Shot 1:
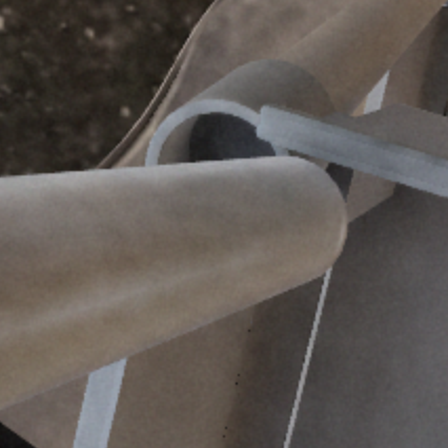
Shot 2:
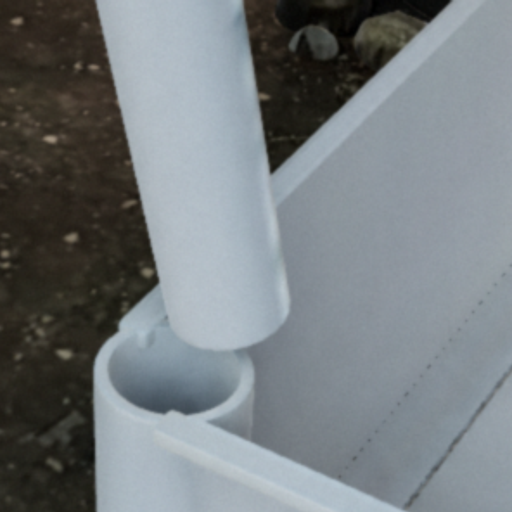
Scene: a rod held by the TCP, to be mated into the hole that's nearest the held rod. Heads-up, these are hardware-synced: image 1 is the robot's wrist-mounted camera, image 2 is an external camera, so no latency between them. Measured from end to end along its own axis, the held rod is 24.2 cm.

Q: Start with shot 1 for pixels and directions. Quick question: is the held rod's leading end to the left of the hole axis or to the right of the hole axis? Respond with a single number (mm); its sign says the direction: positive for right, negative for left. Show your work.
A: Leading end at [287, 219], hole at [218, 176]
Gap along the axis ≈ 2.8 mm
Pushed straight in, it lands at [292, 213]
Its miss has a component of 74.0 px right
Scale that way ≈ 8.37 px/mm
Offset = 74.0 / 8.37 = 8.8 mm
=> 8.8
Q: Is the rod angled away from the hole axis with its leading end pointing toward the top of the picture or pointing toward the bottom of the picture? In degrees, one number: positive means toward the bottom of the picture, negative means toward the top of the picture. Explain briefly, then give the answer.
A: Leading end at [287, 219]
50 mm back along its center line: [142, 254]
If it were straight, that would be at [169, 371]
The difference has a component of 111.1 px toward the top of the picture
At about 12.03 px/mm, that's 111.1 / 12.03 = 9.2 mm
Its rear end leans asin(9.2 / 50) = 11° that way, so its leading end points toward the bottom of the picture
=> 11
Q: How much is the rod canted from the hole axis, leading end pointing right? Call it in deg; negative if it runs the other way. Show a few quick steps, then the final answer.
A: Leading end at [287, 219]
50 mm back along its center line: [142, 254]
If it were straight, that would be at [169, 371]
The difference has a component of 29.7 px left
At about 11.57 px/mm, that's 29.7 / 11.57 = 2.6 mm
Its rear end leans asin(2.6 / 50) = 3° that way, so its leading end points right
=> 3
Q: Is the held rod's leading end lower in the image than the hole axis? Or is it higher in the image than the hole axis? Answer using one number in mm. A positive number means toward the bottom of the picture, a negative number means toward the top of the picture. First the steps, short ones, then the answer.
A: Leading end at [287, 219], hole at [218, 176]
Gap along the axis ≈ 2.8 mm
Pushed straight in, it lands at [292, 213]
Its miss has a component of 31.3 px toward the bottom of the picture
Scale that way ≈ 8.56 px/mm
Offset = 31.3 / 8.56 = 3.7 mm
=> 3.7
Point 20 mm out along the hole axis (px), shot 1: [172, 219]
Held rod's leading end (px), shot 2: [229, 311]
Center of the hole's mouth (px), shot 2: [174, 369]
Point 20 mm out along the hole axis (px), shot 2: [178, 224]
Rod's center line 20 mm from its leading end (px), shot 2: [201, 164]
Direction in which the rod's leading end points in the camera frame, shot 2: [0.08, 0.63, 0.77]
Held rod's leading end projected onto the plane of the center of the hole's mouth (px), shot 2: [228, 330]
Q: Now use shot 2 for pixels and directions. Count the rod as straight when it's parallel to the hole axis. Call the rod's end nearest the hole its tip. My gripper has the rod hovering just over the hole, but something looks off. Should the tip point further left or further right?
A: Further left.
